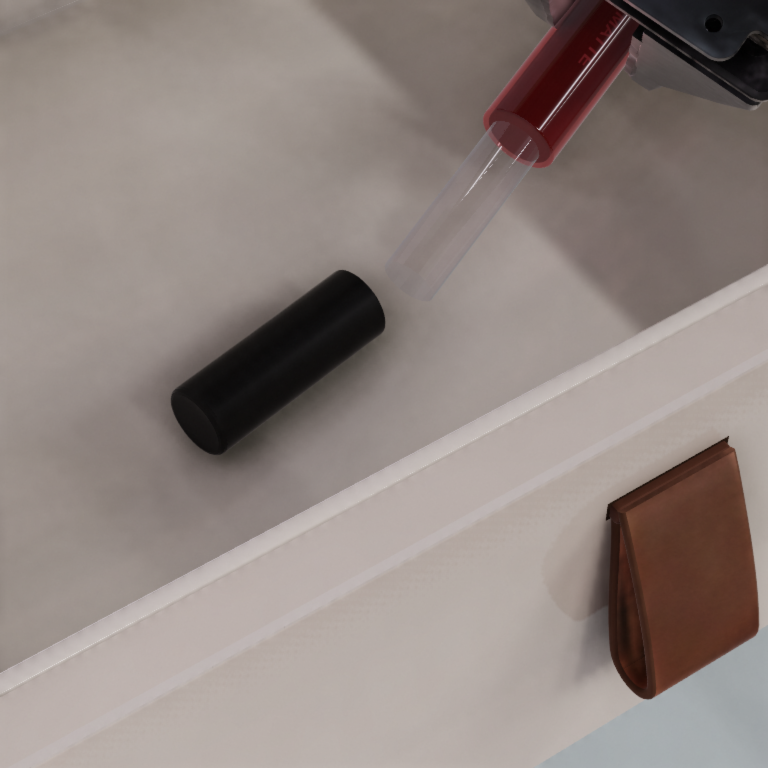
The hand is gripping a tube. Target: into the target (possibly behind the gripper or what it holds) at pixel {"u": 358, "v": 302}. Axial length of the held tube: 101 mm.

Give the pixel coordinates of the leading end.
[408, 281]

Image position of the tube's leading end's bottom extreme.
[431, 300]

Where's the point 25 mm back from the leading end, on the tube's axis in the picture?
[487, 177]

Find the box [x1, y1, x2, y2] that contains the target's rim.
[335, 273, 382, 330]

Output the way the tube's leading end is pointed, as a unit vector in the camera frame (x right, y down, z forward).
[-0.56, 0.75, -0.35]

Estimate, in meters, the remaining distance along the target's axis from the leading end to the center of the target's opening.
0.0089 m

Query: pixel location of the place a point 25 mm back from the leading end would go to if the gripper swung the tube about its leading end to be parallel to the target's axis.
[506, 208]

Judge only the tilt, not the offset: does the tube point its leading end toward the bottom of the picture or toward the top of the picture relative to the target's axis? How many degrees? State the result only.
Down, 15 degrees

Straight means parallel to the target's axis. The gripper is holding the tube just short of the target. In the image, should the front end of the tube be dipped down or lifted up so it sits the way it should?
up

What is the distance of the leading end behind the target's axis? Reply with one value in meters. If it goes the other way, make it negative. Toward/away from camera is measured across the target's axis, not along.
-0.0027

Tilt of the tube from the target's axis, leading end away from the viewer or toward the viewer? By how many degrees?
Away, 6 degrees

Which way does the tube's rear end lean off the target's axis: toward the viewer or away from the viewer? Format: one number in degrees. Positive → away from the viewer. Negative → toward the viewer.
-6
